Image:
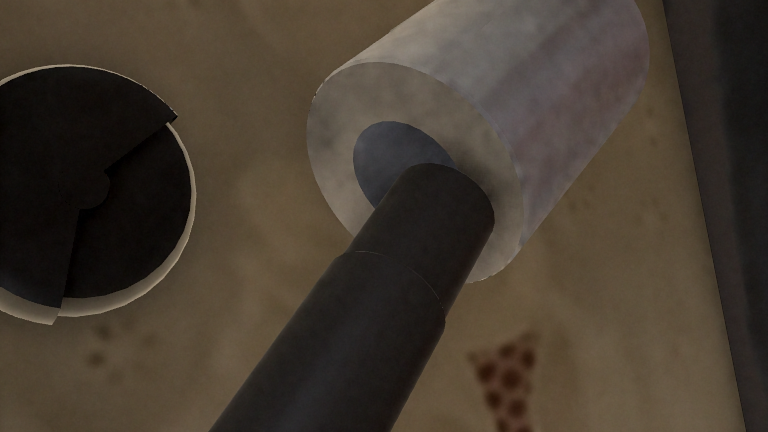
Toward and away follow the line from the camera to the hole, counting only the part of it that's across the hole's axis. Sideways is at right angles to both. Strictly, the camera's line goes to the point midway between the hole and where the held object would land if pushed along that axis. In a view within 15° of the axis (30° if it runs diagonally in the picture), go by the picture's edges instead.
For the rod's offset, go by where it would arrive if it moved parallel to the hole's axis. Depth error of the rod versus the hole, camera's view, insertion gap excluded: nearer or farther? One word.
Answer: nearer

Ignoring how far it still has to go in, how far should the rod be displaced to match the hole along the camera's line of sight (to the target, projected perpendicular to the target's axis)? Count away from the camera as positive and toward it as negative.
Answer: +5.2 mm

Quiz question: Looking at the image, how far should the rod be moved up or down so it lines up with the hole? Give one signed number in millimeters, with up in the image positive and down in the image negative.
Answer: +5.3 mm

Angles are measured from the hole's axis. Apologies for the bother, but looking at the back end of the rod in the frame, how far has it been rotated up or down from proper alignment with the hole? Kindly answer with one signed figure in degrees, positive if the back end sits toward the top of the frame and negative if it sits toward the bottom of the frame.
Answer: -8°

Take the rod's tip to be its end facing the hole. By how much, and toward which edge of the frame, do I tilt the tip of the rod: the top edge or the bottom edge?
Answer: 8° toward the bottom edge

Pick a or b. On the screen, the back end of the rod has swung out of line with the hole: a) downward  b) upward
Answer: a
